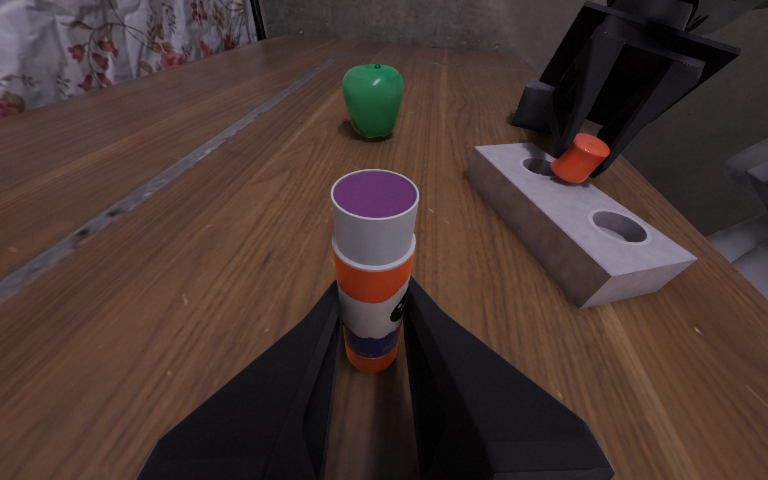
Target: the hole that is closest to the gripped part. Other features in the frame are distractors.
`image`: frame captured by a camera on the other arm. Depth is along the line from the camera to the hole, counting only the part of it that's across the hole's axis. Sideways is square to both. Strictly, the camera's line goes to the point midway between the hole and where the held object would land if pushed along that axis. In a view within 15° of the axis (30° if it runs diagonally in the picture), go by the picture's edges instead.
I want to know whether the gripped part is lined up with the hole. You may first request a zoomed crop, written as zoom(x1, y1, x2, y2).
zoom(490, 80, 650, 240)
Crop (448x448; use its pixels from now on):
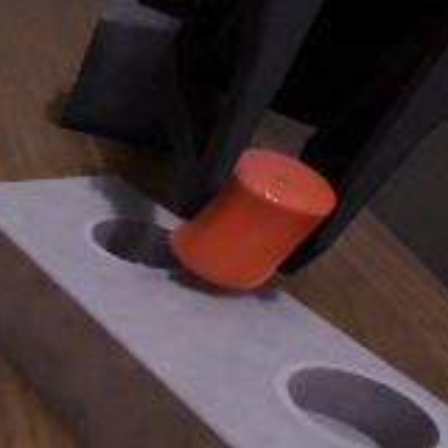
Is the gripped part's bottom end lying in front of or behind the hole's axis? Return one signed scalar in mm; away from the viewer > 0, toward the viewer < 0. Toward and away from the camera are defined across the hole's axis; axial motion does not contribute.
-6
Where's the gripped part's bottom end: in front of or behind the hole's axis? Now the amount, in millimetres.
in front, 6 mm
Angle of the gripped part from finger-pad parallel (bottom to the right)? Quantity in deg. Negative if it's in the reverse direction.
0
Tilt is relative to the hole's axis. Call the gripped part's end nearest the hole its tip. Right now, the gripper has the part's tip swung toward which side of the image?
Left
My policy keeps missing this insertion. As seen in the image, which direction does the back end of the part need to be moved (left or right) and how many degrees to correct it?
Left, 11 degrees
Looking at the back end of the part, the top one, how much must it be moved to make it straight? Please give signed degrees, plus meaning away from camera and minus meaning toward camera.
+5°
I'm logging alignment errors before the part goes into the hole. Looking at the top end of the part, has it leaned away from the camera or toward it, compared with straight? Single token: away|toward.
toward
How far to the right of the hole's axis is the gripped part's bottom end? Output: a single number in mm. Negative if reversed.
18
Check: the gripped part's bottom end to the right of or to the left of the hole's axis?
right
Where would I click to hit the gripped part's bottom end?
[216, 255]
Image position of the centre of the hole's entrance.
[144, 242]
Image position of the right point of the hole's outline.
[198, 259]
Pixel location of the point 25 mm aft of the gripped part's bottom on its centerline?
[284, 178]
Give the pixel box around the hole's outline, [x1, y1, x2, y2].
[91, 218, 199, 269]
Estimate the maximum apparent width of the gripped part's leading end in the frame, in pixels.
105 px
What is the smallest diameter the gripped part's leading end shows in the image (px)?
50 px
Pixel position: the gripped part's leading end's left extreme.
[170, 232]
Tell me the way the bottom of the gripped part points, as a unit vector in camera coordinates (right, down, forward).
[-0.15, 0.57, 0.81]
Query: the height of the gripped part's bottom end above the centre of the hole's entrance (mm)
5 mm
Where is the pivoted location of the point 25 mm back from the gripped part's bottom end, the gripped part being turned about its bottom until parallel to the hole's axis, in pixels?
[266, 168]
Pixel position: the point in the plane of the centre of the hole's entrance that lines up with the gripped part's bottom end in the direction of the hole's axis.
[206, 272]
